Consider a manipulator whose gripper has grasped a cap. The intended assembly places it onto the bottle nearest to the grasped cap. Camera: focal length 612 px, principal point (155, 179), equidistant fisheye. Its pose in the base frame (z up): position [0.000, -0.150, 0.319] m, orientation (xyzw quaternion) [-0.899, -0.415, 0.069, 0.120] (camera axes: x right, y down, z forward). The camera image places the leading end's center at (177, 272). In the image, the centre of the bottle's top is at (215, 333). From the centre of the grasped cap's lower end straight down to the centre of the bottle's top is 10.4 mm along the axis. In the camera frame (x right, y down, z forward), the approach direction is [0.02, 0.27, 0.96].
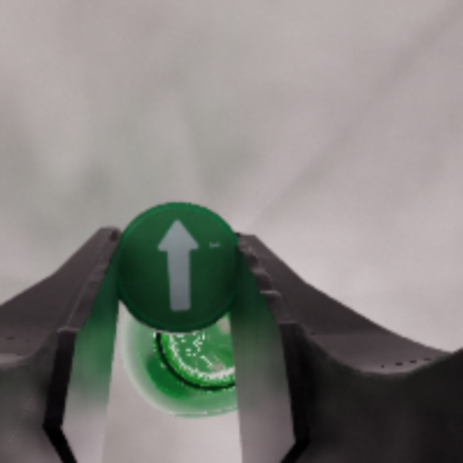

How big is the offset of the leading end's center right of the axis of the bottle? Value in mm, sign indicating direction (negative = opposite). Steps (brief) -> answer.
Leading end at (177, 272), bottle at (215, 333)
Gap along the axis ≈ 10.4 mm
Pushed straight on, it lands at (176, 277)
Its miss has a component of 38.3 px left
Scale that way ≈ 3.96 px/mm
Offset = 38.3 / 3.96 = 9.7 mm
=> -9.7
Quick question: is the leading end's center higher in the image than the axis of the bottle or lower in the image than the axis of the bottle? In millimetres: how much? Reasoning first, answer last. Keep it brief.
Leading end at (177, 272), bottle at (215, 333)
Gap along the axis ≈ 10.4 mm
Pushed straight on, it lands at (176, 277)
Its miss has a component of 56.7 px up in the image
Scale that way ≈ 3.93 px/mm
Offset = 56.7 / 3.93 = 14.4 mm
=> 14.4 mm higher
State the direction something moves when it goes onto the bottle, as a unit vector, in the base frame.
[0.00, 0.00, -1.00]
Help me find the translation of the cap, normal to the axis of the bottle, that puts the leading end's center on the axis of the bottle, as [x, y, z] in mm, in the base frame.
[17.3, -2.0, 0.0]
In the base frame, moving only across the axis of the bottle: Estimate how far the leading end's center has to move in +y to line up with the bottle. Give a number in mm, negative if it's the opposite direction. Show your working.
Move right ≈ 9.7 mm, along [0.65, 0.76, 0.00]
Move down in the image ≈ 14.5 mm, along [0.76, -0.65, 0.00]
y: 9.7 × 0.76 + 14.5 × -0.65 = -2.1 mm
=> -2.1
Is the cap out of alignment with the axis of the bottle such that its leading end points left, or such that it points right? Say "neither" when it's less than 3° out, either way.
neither
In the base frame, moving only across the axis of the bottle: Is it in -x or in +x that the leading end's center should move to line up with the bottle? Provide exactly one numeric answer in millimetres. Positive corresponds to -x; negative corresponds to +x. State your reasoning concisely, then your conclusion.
Move right ≈ 9.7 mm, along [0.65, 0.76, 0.00]
Move down in the image ≈ 14.5 mm, along [0.76, -0.65, 0.00]
x: 9.7 × 0.65 + 14.5 × 0.76 = 17.3 mm
=> -17.3
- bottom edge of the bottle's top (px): (216, 382)
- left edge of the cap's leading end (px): (114, 272)
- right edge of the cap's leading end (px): (239, 271)
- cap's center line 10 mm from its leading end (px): (178, 267)
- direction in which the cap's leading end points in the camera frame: [0.01, 0.26, 0.97]
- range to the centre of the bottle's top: 15.6 cm
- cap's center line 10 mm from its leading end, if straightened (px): (177, 266)
